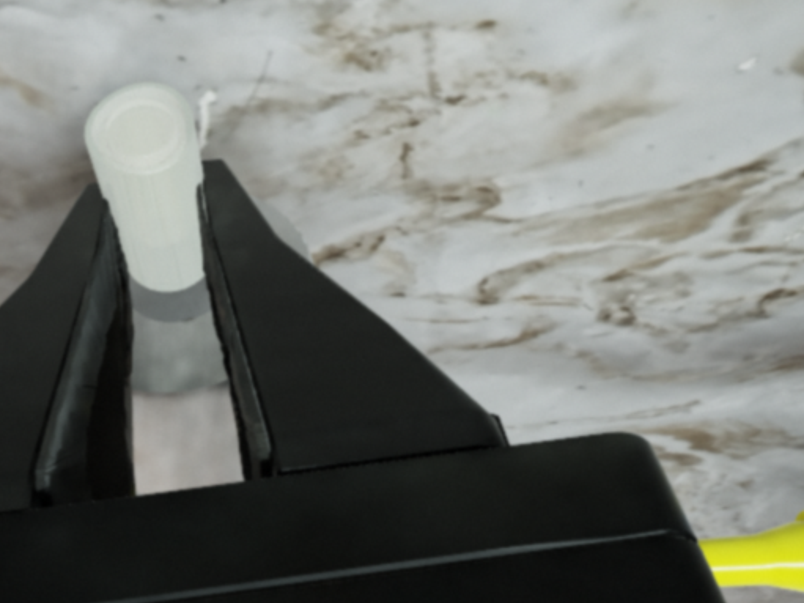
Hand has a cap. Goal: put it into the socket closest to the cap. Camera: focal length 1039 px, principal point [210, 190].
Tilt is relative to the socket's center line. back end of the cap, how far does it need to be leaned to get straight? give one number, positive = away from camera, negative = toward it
+16°
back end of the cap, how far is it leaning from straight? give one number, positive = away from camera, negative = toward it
-16°
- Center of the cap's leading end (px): [169, 249]
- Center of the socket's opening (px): [177, 279]
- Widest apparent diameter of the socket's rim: 108 px
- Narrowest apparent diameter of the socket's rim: 81 px
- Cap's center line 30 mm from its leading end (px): [146, 152]
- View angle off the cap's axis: 27 deg
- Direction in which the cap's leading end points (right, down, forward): [0.07, 0.50, 0.86]
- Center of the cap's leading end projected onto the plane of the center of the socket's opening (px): [176, 280]
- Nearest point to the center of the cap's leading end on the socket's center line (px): [170, 249]
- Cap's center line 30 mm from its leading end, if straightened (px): [136, 109]
